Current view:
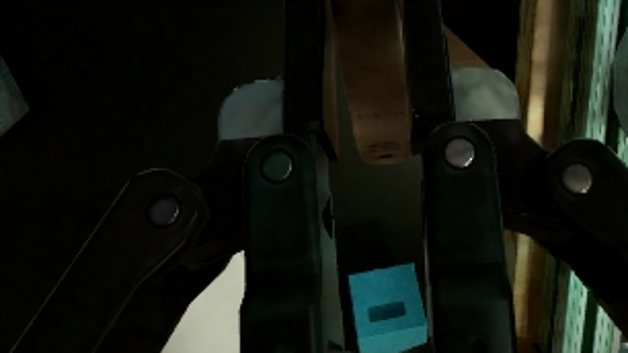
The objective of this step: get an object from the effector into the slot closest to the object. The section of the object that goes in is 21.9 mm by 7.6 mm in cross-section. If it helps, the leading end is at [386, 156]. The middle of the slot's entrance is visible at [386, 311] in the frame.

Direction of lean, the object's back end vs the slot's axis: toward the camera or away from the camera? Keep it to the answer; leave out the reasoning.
toward

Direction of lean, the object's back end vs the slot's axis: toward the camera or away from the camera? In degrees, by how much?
toward, 24.0°

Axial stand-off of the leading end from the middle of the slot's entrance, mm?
Hard to tell from this far: roughly 153 to 201 mm. A closer look would help.

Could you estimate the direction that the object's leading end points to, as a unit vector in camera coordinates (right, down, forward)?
[0.00, 0.29, 0.96]

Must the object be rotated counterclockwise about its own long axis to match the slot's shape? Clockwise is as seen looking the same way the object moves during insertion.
yes

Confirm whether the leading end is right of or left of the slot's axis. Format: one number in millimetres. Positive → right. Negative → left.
6

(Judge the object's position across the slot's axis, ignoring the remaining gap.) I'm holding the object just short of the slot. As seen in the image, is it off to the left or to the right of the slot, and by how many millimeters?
To the right, 6 mm

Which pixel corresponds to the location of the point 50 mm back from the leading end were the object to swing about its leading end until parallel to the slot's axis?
[382, 85]

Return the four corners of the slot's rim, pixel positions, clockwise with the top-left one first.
[366, 307], [403, 300], [406, 315], [369, 323]

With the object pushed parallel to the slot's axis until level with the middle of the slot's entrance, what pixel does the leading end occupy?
[396, 313]

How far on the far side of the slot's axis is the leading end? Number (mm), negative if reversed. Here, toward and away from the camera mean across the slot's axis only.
-2

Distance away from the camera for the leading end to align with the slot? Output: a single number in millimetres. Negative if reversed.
2
